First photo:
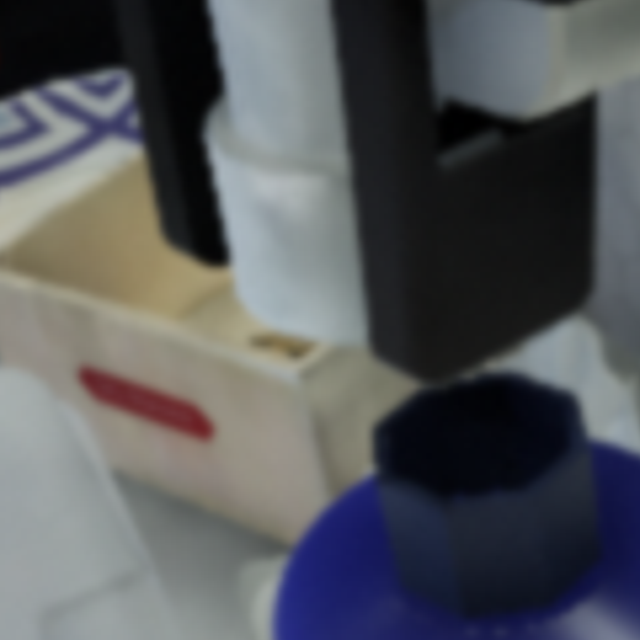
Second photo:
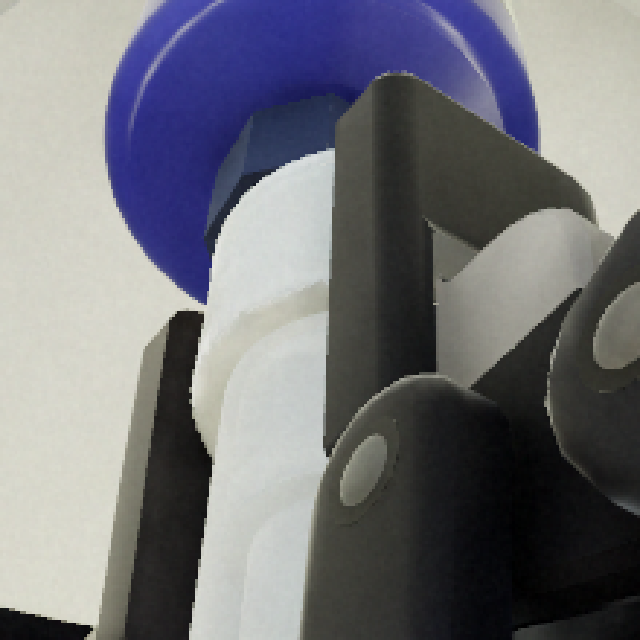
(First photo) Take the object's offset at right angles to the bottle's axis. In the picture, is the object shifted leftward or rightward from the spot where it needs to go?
It's shifted leftward.
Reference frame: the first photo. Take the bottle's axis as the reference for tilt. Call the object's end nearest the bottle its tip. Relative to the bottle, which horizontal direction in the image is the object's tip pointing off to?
Left
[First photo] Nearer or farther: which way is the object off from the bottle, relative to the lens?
Farther
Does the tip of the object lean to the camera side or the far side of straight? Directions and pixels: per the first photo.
It leans to the far side, by 2°.
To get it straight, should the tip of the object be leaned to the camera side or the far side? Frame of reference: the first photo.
Lean it 2° to the camera side.
